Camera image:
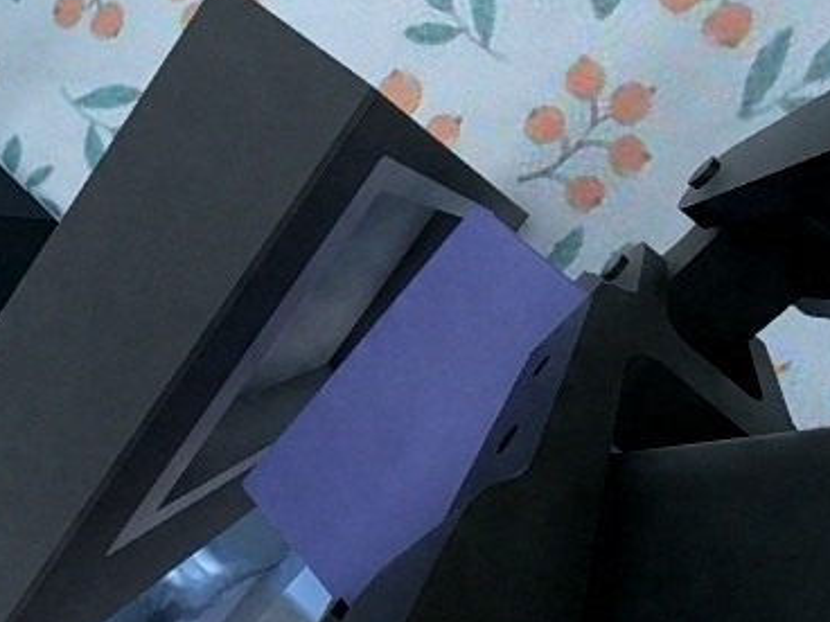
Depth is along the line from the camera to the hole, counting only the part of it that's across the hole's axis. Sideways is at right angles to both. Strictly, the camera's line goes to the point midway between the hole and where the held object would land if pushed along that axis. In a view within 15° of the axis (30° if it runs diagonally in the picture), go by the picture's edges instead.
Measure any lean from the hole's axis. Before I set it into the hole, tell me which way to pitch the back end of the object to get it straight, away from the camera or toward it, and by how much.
Away from the camera by 5°

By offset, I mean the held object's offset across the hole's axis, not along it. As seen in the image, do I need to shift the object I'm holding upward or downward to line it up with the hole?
downward

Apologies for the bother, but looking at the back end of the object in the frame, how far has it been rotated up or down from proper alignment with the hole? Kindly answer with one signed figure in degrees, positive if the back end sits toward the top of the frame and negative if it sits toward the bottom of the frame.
-5°
